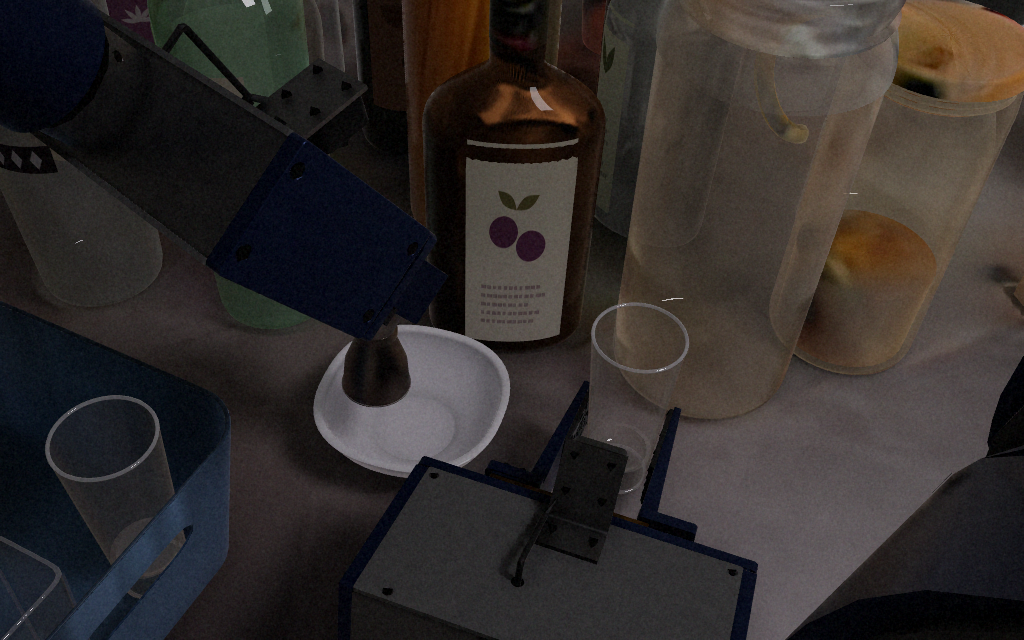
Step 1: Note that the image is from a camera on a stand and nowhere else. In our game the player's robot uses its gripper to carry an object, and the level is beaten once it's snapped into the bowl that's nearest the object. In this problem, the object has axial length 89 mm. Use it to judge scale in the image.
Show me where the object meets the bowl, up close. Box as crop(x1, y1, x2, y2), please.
crop(120, 150, 610, 640)
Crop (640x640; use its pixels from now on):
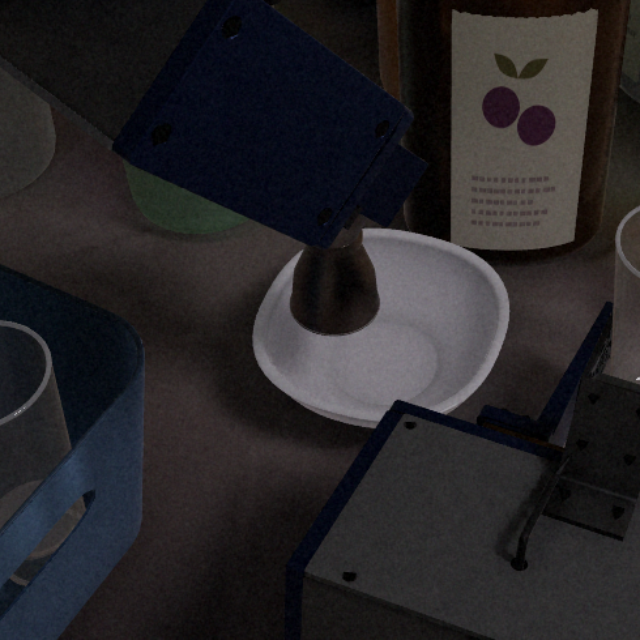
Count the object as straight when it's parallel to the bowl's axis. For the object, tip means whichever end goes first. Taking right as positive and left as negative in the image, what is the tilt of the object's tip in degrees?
-3°
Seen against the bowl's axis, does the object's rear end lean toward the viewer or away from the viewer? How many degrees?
Away, 1°
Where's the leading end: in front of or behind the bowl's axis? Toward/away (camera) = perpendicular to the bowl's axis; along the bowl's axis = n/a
In front
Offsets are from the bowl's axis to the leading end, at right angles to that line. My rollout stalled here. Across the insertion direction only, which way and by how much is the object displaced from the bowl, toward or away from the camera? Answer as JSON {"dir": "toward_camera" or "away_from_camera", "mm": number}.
{"dir": "toward_camera", "mm": 12.3}
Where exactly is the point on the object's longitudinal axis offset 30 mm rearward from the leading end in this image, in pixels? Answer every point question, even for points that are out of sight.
(334, 248)
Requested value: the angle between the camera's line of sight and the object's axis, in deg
43°
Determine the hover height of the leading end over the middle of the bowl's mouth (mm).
24.2 mm
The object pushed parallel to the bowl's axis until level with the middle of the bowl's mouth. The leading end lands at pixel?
(338, 343)
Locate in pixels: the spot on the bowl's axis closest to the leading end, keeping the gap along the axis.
(380, 276)
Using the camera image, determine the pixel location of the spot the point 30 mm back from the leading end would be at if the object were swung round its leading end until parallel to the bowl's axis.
(330, 249)
